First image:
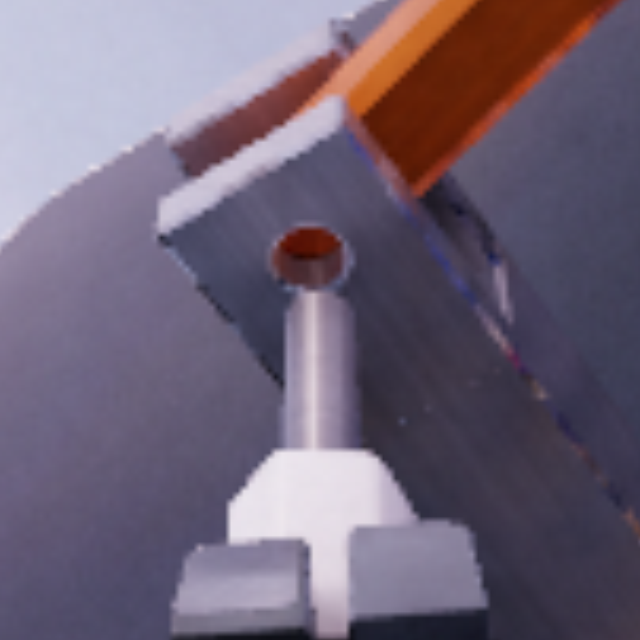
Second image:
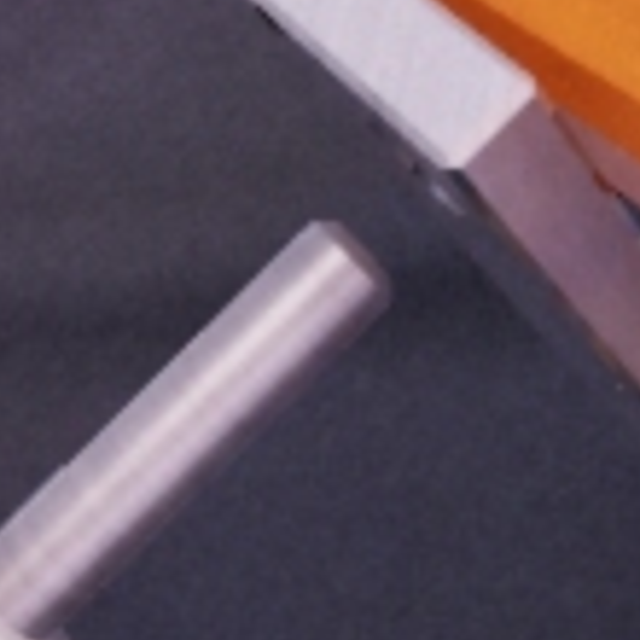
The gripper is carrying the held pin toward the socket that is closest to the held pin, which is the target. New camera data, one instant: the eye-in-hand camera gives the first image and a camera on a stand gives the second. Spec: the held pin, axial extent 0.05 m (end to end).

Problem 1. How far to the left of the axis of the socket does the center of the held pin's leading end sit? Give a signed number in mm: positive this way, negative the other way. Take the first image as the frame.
-0.9

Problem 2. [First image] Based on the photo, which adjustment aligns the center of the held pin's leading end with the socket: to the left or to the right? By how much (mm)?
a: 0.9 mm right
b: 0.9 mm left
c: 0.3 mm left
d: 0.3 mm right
b

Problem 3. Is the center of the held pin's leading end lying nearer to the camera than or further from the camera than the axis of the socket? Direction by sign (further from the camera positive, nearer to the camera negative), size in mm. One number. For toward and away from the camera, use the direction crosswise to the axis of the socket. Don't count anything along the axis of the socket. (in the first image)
2.5
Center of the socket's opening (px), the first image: (309, 259)
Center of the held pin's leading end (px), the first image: (320, 314)
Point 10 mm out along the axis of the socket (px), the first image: (310, 321)
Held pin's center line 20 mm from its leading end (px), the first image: (321, 450)
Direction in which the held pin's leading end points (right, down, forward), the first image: [0.05, -0.56, 0.83]
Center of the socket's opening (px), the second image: (417, 166)
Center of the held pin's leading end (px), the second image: (364, 249)
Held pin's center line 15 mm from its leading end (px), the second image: (168, 442)
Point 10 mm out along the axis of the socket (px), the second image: (283, 298)
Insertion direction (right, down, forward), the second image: [0.69, -0.69, 0.21]
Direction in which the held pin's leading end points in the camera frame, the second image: [0.69, -0.69, 0.21]
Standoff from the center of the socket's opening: 5.1 mm
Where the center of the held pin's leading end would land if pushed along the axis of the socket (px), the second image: (431, 183)
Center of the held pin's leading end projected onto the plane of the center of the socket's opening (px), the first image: (319, 283)
